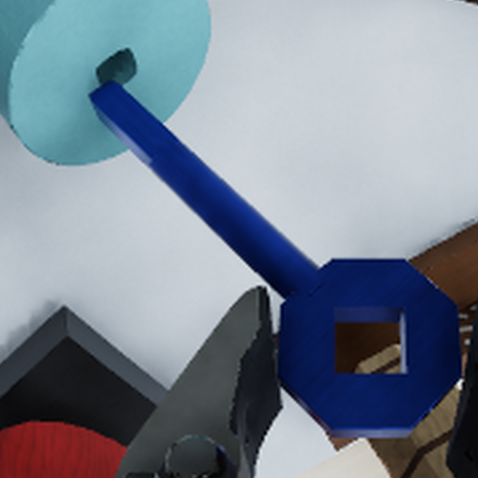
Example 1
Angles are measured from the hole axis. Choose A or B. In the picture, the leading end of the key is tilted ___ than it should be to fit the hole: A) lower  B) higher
A
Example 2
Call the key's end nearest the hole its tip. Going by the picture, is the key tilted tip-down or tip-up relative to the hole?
tip-down
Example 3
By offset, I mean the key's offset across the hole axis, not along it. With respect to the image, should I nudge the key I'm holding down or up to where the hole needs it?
up
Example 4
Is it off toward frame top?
No
